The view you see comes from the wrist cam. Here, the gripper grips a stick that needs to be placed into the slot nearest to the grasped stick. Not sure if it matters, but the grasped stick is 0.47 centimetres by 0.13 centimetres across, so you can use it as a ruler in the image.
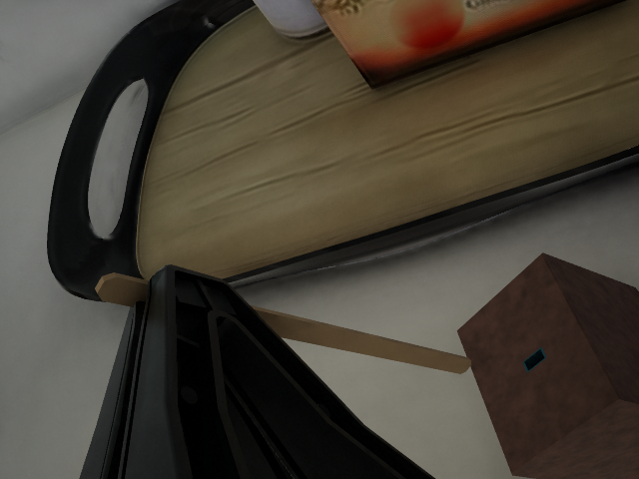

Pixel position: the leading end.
x=467, y=366
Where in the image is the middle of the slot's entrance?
x=534, y=360
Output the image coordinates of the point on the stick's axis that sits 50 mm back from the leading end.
x=345, y=339
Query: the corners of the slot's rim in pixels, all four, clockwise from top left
x=524, y=361, x=540, y=349, x=544, y=358, x=528, y=370
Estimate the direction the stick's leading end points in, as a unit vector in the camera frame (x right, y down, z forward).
[0.67, 0.24, 0.70]
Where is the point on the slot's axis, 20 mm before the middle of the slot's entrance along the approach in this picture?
x=482, y=346
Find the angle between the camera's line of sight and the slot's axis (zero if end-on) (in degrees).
42°
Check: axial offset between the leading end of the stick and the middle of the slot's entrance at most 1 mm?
no
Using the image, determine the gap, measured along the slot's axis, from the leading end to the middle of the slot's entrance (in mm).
20.3 mm
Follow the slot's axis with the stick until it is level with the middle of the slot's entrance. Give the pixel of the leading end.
x=520, y=379
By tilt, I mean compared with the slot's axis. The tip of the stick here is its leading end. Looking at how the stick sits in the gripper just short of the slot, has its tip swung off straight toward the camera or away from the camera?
Its tip has swung 16° away from the camera.
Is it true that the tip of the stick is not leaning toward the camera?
Yes
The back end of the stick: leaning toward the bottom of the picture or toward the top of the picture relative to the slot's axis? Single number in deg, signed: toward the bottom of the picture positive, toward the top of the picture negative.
0
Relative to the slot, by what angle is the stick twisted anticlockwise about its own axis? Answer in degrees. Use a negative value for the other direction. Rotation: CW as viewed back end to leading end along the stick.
18
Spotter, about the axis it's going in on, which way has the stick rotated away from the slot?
Counterclockwise
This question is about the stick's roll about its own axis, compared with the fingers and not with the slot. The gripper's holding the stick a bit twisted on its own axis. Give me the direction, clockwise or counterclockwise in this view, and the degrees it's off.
Counterclockwise, 12°
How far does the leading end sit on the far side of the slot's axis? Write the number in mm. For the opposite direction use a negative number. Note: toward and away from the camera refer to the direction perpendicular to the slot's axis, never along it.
3.5
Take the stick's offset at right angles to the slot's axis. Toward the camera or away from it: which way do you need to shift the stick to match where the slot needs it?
Toward
